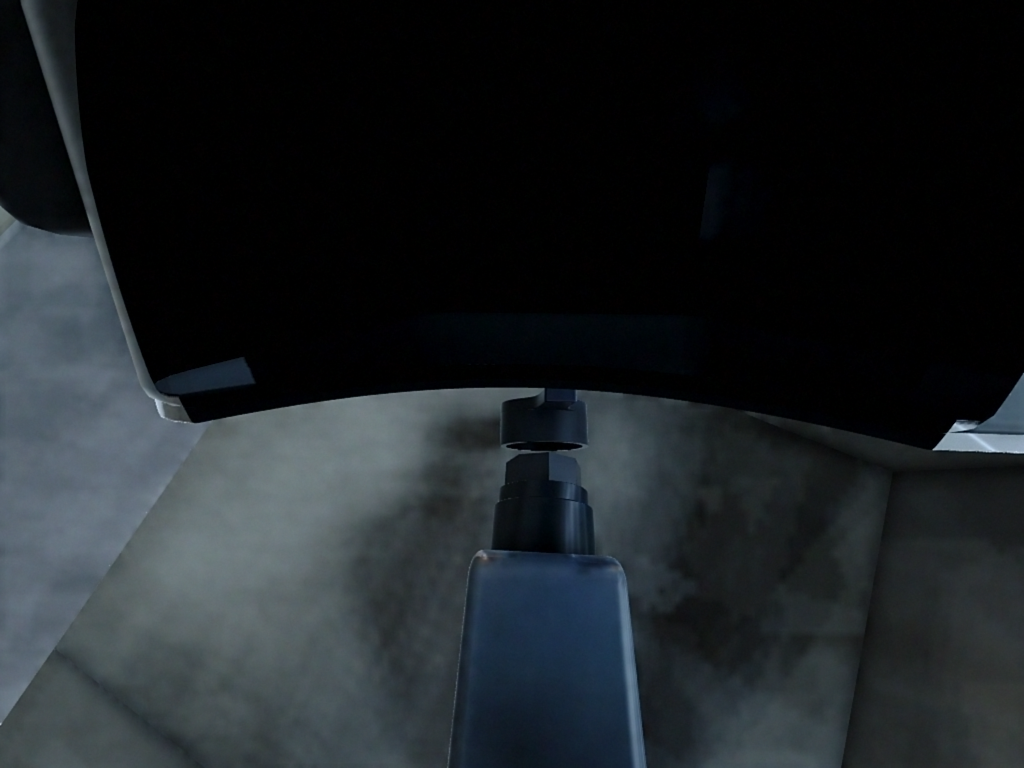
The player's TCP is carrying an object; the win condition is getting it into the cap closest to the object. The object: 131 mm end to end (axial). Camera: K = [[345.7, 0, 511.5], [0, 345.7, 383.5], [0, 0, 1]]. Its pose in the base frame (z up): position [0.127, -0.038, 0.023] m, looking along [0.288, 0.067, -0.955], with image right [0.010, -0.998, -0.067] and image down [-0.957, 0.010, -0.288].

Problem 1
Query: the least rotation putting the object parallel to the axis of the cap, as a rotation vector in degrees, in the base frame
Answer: [0, -15, 2]
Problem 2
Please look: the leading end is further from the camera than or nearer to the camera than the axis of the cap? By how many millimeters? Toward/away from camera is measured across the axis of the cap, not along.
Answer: Can't tell exactly from this view: somewhere between 4 mm nearer and 9 mm further. A closer look or another angle would help.
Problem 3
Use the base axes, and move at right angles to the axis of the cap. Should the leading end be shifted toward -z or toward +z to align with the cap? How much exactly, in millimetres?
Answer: Unclear from this view: probably between 13 mm -z and 0 mm. I'd look again from closer, or from another side.
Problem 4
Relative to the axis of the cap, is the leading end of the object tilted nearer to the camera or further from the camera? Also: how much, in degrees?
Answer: Further, 15°
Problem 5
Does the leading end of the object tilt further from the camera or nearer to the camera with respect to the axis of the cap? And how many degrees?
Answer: Further, 15°
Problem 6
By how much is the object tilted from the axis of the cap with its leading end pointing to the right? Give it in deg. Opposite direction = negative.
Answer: 1
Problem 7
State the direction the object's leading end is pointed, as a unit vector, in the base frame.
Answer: [0.96, -0.03, -0.26]
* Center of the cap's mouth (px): [544, 446]
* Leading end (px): [543, 465]
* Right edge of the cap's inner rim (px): [582, 446]
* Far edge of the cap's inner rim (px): [544, 450]
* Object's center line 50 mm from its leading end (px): [542, 651]
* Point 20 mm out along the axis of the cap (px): [545, 507]
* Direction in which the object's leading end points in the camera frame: [0.05, -0.85, 0.53]
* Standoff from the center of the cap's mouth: 6 mm
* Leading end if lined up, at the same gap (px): [544, 465]
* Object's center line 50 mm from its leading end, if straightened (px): [546, 638]
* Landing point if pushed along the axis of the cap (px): [543, 446]
